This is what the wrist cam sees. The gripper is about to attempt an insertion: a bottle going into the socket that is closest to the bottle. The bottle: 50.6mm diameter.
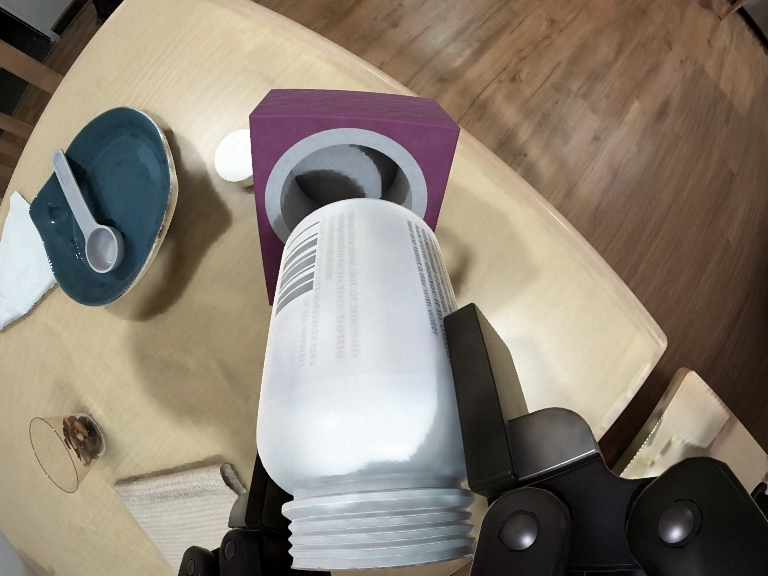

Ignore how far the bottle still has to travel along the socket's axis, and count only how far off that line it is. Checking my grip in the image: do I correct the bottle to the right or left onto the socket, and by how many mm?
Left, 4.3 mm
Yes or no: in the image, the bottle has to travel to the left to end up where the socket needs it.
Yes
